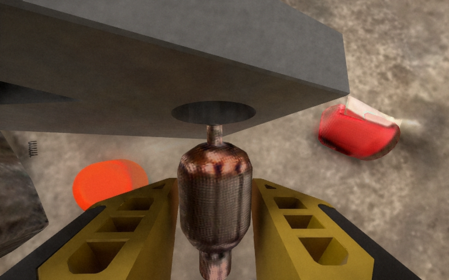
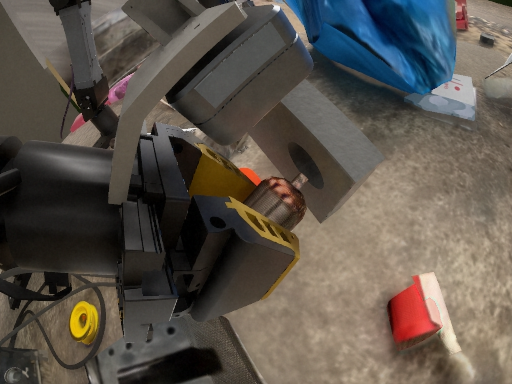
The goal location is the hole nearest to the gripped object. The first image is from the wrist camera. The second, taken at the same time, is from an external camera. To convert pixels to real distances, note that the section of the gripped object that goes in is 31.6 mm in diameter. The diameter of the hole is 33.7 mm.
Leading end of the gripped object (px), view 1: [214, 124]
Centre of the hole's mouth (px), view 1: [214, 115]
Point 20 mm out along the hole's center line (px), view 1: [214, 164]
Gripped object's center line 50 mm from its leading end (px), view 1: [215, 223]
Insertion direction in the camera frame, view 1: [-0.03, -0.99, 0.14]
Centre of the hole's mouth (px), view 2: [305, 165]
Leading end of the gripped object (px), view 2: [304, 175]
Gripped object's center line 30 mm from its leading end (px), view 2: [271, 210]
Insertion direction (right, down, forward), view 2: [0.82, -0.57, 0.08]
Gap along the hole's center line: 2.3 mm
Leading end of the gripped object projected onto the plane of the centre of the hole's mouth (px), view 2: [307, 173]
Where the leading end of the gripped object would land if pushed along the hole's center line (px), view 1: [214, 119]
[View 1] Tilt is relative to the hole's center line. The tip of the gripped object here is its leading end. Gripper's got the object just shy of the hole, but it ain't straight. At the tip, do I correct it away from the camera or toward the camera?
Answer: Away
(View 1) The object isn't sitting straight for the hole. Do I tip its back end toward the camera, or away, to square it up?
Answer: Toward
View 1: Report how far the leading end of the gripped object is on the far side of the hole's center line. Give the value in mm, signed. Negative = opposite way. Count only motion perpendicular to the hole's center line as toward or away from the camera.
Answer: 6.7
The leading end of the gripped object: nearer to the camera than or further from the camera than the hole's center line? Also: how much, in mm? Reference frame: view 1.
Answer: Further, 6.7 mm
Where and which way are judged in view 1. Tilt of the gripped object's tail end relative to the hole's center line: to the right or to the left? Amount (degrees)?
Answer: Left, 0.8°
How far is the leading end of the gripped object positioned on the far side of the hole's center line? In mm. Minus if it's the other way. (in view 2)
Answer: 5.1
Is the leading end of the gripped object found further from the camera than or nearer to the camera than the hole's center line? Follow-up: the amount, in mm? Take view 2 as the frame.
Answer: Further, 5.1 mm
